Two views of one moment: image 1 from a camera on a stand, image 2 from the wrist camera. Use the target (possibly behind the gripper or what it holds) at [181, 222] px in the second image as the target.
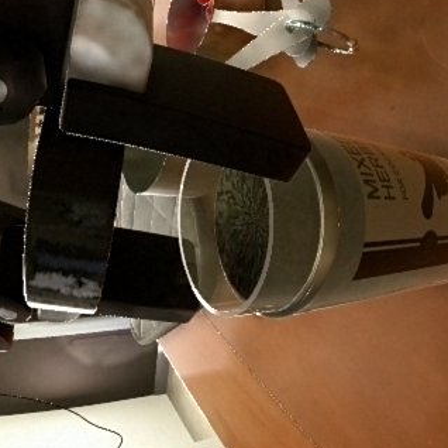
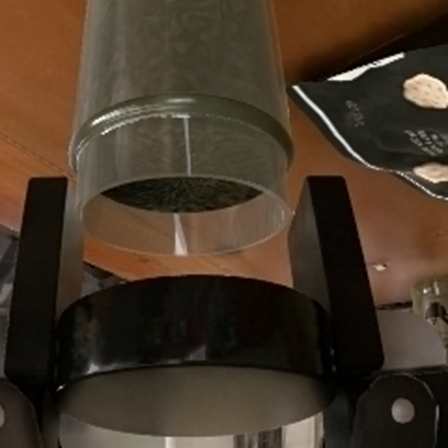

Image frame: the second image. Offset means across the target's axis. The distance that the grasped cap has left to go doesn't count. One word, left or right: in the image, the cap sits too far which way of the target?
right
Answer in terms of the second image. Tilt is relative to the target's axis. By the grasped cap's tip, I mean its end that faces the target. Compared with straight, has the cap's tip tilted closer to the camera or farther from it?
Farther from the camera.
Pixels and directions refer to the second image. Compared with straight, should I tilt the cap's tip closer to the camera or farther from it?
Closer to the camera.
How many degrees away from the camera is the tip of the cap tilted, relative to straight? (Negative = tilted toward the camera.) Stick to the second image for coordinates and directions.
11.5°
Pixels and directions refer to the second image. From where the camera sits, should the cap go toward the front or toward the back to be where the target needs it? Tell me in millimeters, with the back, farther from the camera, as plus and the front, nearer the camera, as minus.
+5 mm
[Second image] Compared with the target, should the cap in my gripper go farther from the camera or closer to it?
It should go farther from the camera.
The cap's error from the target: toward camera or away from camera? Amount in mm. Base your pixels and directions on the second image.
Toward camera, 5 mm.
